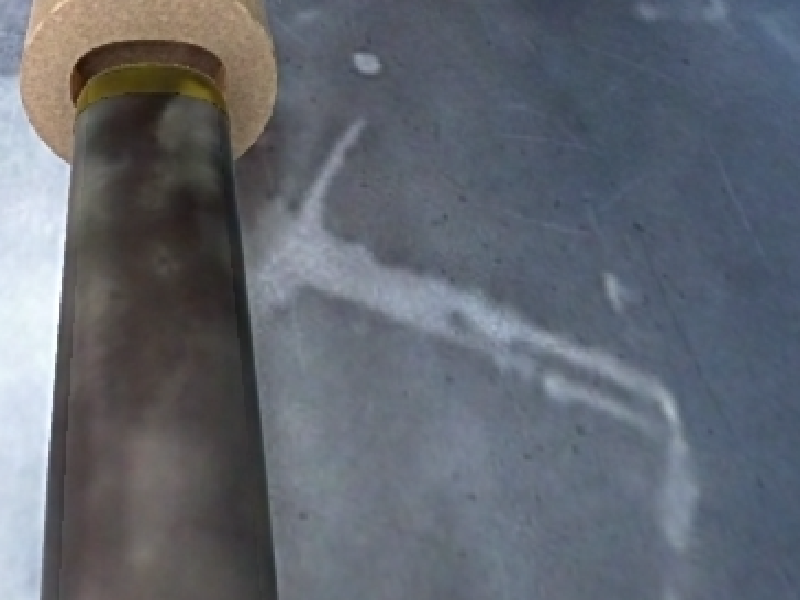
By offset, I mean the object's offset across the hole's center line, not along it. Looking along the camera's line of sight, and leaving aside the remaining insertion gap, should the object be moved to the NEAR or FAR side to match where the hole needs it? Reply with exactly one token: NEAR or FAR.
NEAR
